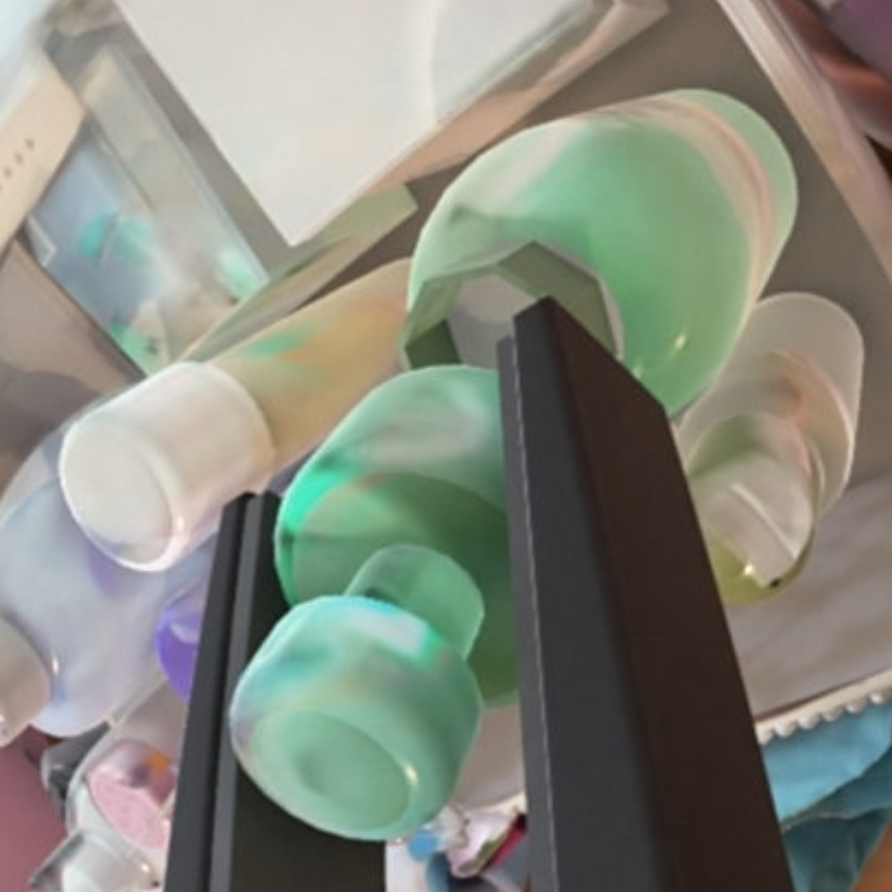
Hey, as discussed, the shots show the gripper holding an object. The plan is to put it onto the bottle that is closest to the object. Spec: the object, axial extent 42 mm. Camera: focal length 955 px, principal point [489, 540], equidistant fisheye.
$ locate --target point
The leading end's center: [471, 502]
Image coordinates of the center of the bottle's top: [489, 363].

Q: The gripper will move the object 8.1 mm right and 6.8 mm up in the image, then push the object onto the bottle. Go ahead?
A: No. That move goes the wrong way. Swing the object's rear end 7° left and 3° up in the image, pivoting on its leading end. Move the object 8.1 mm left and 6.8 mm up in the image. Then slide it straight on.

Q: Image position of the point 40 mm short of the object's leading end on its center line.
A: [337, 755]

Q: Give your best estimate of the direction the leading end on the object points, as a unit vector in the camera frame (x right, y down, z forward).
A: [0.26, -0.54, 0.80]

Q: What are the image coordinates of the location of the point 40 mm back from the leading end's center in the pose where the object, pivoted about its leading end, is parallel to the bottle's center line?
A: [279, 724]

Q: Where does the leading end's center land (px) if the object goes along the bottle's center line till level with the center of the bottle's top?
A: [545, 419]

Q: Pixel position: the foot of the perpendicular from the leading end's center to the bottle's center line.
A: [404, 436]
